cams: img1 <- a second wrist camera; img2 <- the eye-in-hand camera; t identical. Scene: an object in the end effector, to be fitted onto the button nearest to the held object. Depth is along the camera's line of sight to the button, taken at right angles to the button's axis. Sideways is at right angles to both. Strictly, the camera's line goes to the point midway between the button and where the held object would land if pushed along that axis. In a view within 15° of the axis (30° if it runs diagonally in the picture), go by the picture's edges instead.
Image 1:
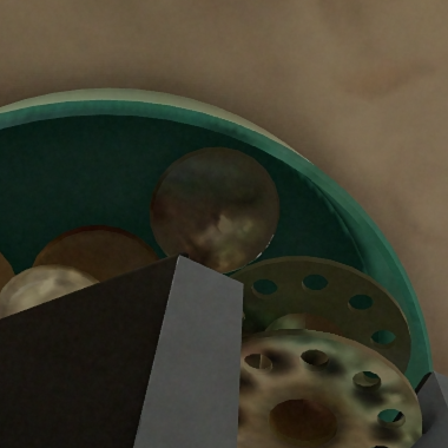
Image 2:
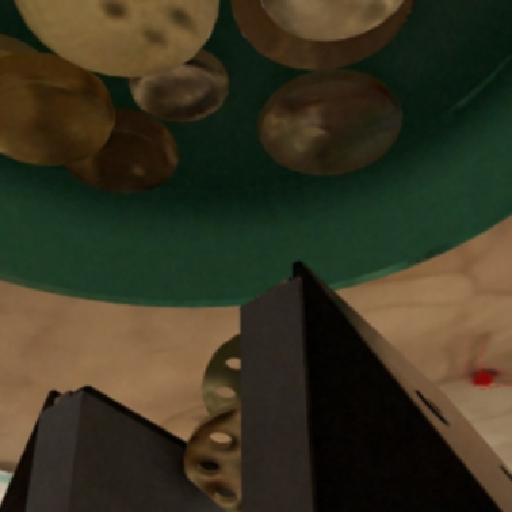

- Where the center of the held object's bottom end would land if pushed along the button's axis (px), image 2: (283, 147)
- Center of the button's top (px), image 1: (216, 214)
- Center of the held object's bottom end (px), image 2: (294, 392)
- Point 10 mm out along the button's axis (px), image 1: (225, 235)
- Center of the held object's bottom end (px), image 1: (304, 340)
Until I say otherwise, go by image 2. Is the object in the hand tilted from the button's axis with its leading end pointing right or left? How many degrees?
Right, 6°
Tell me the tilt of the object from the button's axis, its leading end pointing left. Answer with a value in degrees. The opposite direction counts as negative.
-6
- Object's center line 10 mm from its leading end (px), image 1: (298, 415)
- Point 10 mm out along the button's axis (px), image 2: (335, 200)
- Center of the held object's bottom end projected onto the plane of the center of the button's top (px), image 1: (250, 241)
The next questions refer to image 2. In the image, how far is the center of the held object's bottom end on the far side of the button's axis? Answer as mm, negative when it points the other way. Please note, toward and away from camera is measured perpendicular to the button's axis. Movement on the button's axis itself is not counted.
1.9
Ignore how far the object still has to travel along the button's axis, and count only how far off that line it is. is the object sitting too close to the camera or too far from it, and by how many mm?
too far from the camera, 1.9 mm
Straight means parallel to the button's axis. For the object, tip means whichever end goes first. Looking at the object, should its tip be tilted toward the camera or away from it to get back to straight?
toward
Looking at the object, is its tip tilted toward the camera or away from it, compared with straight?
away
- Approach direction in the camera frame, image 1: [-0.16, -0.34, 0.93]
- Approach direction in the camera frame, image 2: [-0.03, -0.92, 0.39]
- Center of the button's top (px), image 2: (330, 133)
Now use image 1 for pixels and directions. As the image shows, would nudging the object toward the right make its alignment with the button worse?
Yes
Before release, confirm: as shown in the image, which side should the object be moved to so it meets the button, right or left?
Left
